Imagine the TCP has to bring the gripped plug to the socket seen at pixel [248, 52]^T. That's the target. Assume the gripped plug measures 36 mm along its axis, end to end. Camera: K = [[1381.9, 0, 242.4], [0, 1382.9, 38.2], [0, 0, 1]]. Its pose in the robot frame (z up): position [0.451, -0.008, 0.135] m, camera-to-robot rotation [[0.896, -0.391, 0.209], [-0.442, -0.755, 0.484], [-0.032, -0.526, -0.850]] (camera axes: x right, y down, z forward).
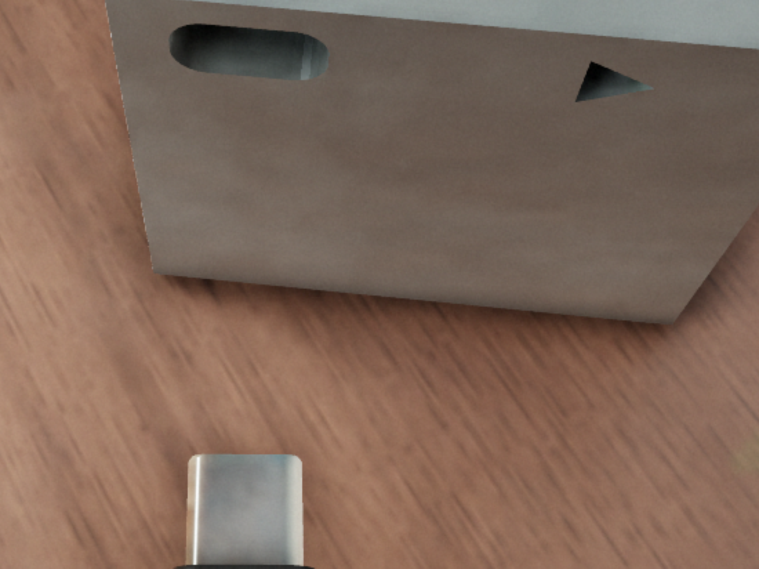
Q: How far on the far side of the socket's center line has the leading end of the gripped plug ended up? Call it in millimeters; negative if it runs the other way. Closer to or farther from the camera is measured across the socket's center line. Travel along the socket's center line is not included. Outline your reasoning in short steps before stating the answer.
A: Leading end at [245, 457], socket at [248, 52]
Gap along the axis ≈ 26.0 mm
Pushed straight in, it lands at [279, 143]
Its miss has a component of 86.0 px farther from the camera
Scale that way ≈ 6.14 px/mm
Offset = 86.0 / 6.14 = 14.0 mm
Final answer: +14.0
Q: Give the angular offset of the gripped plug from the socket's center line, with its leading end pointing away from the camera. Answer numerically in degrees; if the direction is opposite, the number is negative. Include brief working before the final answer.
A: If it were straight, the gripped plug would be seen about 75° from end-on
It's seen about 75° from end-on
Its rear end leans 75 - 75 = 0°
Final answer: 0
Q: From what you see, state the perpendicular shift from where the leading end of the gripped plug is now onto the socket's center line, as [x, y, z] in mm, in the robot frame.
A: [-1.8, 1.2, 14.2]
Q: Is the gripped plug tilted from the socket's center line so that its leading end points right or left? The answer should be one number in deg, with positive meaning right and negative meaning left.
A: -6
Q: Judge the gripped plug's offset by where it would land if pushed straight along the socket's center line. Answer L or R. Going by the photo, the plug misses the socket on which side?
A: R
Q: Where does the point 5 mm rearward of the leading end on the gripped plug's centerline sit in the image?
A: [244, 528]
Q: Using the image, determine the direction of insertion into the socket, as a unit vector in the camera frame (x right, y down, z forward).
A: [0.11, -0.85, 0.52]
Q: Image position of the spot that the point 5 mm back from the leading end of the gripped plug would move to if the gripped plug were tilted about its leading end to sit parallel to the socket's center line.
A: [237, 528]
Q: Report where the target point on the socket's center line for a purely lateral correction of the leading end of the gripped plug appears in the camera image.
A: [205, 395]
